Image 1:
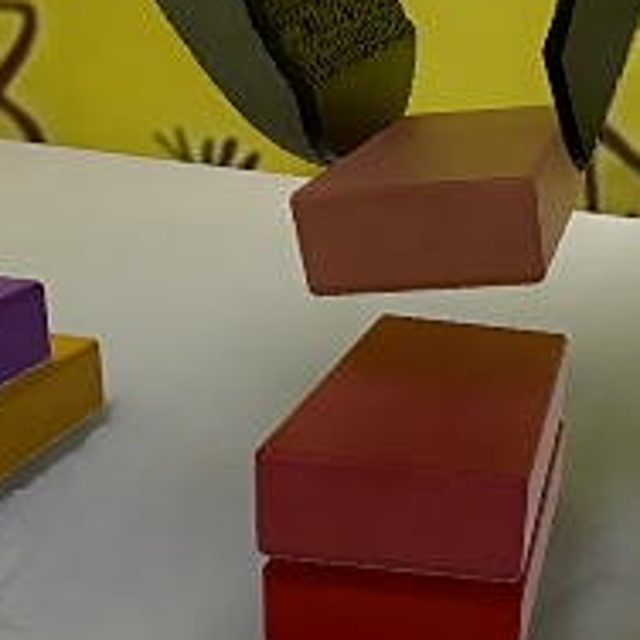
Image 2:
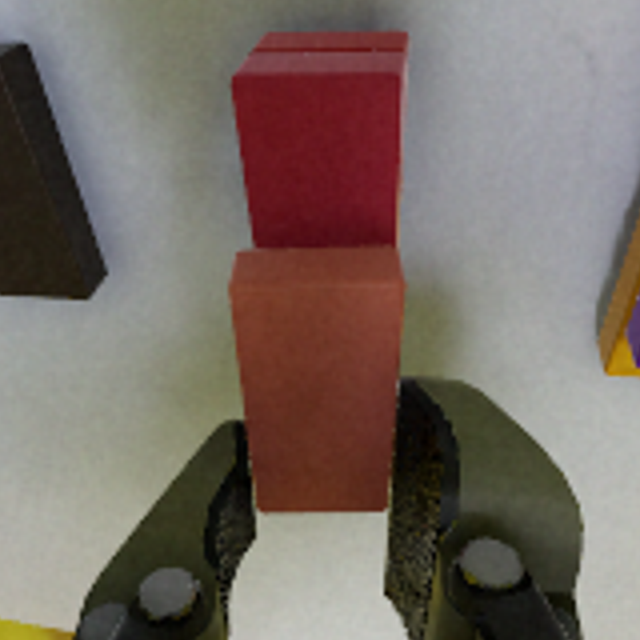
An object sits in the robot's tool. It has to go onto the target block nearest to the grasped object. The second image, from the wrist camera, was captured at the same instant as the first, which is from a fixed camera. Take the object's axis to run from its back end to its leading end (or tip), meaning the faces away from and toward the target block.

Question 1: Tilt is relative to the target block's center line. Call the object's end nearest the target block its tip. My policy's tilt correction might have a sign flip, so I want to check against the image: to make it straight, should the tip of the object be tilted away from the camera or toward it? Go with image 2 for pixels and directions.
The tip should be tilted toward the camera.

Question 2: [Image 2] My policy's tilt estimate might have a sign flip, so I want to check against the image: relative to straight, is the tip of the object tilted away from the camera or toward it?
The tip is tilted away from the camera.

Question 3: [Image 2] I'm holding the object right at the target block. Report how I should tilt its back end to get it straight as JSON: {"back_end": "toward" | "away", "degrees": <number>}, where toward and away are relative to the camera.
{"back_end": "away", "degrees": 7}

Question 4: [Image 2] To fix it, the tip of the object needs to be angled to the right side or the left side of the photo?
It needs to be angled to the right side.

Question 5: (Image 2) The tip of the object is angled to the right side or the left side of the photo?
It is angled to the left side.

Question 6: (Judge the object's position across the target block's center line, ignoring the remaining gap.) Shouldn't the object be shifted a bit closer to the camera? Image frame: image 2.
Yes

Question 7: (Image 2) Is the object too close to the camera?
No.

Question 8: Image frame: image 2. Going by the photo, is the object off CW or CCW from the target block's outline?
It's off 2° CW.

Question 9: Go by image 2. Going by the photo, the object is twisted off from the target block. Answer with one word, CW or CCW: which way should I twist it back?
CCW

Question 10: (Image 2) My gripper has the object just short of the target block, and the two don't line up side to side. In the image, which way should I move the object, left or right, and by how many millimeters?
Left, 6.9 mm

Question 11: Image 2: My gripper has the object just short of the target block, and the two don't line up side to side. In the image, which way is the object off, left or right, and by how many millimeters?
Right, 6.9 mm

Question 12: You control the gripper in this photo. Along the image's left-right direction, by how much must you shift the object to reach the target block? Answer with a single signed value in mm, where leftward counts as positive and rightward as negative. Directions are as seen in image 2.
+6.9 mm
